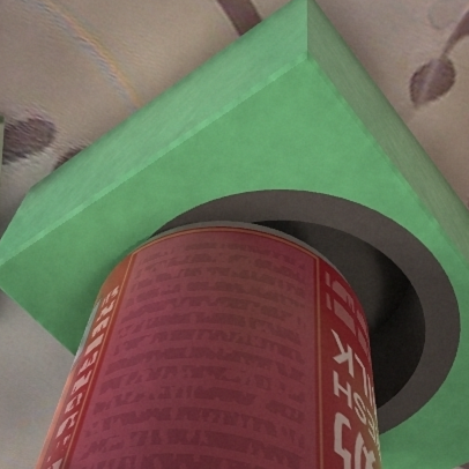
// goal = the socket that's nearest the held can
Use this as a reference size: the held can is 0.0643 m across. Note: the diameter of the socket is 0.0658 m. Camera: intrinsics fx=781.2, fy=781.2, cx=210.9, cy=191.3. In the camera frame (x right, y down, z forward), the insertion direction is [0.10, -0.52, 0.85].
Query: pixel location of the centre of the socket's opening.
(283, 335)

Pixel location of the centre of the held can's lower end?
(229, 330)

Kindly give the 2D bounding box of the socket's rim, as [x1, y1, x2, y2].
[145, 221, 425, 431]

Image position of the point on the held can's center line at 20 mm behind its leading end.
(222, 391)

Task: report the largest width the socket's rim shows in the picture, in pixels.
280

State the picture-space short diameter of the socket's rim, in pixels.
211

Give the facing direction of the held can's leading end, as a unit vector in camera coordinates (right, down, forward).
[0.10, -0.51, 0.85]

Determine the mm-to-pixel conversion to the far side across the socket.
3.2

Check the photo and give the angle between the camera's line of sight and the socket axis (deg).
41.9

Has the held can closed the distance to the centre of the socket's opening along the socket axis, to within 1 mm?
yes

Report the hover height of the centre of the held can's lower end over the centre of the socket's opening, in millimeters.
0

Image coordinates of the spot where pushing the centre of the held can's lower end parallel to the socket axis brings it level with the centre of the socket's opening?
(229, 329)

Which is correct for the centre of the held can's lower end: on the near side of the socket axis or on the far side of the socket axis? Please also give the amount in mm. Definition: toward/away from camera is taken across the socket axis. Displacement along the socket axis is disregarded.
1 mm to the near side

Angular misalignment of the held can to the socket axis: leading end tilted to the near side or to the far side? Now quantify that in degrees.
0.5° to the far side

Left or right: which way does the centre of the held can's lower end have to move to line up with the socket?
right

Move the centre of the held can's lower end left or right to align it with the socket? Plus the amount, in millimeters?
13 mm right
